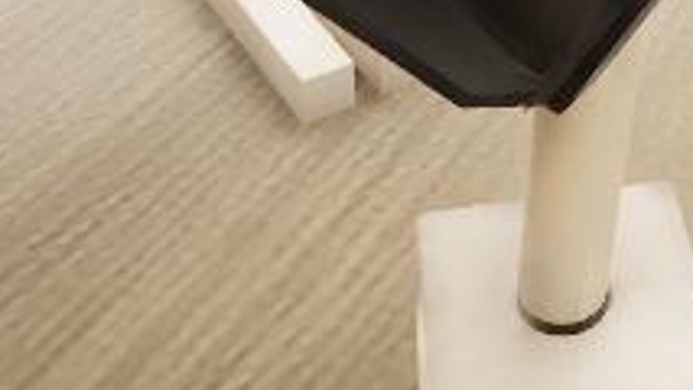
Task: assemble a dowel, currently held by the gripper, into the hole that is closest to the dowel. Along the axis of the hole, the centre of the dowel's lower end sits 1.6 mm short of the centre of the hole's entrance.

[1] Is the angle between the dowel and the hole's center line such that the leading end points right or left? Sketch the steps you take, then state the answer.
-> Leading end at (562, 288)
20 mm back along its center line: (578, 149)
If it were straight, that would be at (570, 141)
The difference has a component of 8.6 px right
At about 10.49 px/mm, that's 8.6 / 10.49 = 0.8 mm
Its rear end leans asin(0.8 / 20) = 2° that way, so its leading end points left
Answer: left
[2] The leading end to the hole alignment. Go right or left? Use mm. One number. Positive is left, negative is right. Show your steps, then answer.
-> Leading end at (562, 288), hole at (563, 296)
Gap along the axis ≈ 1.6 mm
Pushed straight in, it lands at (561, 299)
Its miss has a component of 2.1 px left
Scale that way ≈ 9.68 px/mm
Offset = 2.1 / 9.68 = 0.2 mm
Answer: -0.2
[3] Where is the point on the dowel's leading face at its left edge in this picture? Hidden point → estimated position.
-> (516, 287)
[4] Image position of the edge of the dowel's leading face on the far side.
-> (564, 252)
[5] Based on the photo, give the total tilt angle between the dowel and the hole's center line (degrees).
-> 4°
